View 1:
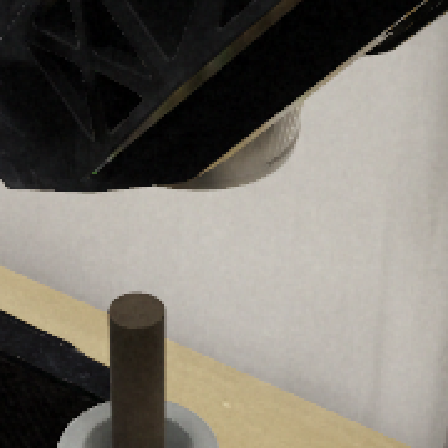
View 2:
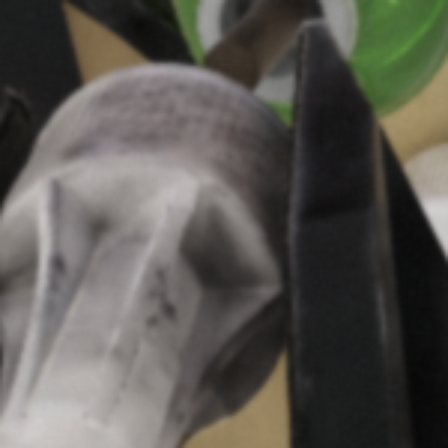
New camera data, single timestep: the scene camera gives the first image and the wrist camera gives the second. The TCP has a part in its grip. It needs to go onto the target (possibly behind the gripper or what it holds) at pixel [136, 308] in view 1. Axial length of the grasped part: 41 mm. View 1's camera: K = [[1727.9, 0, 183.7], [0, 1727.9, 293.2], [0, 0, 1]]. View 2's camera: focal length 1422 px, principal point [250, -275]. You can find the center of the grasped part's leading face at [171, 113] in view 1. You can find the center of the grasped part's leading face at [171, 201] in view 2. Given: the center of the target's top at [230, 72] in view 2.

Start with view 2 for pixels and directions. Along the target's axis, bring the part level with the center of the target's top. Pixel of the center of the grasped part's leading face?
[242, 111]
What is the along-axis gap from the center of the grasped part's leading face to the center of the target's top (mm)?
29.2 mm
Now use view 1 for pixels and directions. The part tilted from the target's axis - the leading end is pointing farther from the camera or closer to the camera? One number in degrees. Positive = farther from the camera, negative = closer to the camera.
2
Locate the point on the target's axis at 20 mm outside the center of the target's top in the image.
[135, 170]
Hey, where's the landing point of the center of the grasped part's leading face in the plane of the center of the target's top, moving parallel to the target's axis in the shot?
[170, 321]
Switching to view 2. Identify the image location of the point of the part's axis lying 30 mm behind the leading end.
[98, 395]
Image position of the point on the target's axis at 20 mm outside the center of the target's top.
[182, 124]
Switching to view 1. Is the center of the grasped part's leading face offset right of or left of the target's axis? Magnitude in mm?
Right, 4.0 mm
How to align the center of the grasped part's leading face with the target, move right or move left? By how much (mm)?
Left, 4.0 mm
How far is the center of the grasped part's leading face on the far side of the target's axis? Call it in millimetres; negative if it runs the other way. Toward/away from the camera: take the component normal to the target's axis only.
-2.5
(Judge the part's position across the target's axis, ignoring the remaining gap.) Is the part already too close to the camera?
Yes
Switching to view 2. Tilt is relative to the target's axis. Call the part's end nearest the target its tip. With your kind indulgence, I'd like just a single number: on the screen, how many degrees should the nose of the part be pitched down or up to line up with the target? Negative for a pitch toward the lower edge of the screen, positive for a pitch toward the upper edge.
-7°
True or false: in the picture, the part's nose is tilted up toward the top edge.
True
